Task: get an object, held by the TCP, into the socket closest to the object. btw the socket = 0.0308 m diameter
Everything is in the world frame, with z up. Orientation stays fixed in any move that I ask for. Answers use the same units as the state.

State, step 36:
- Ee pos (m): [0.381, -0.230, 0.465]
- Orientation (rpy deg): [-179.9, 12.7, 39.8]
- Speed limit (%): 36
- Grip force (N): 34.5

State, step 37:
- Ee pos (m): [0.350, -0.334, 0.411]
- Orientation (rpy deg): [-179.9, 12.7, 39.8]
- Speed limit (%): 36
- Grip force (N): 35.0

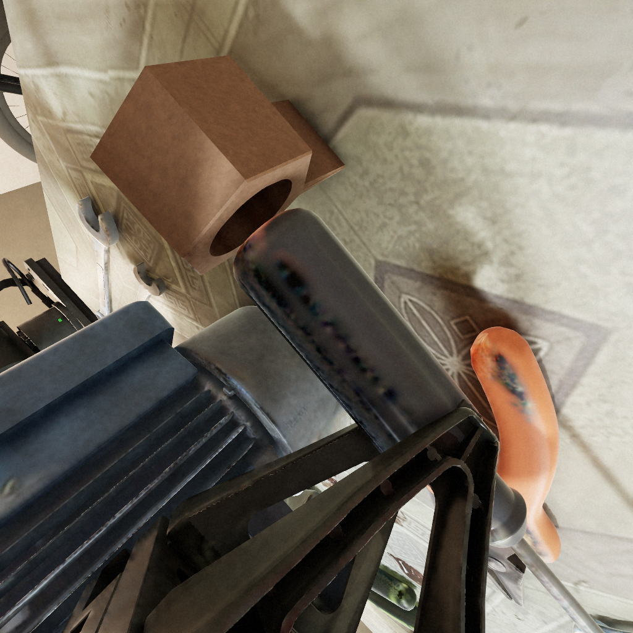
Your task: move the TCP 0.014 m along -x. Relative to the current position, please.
[-0.014, 0.000, 0.000]
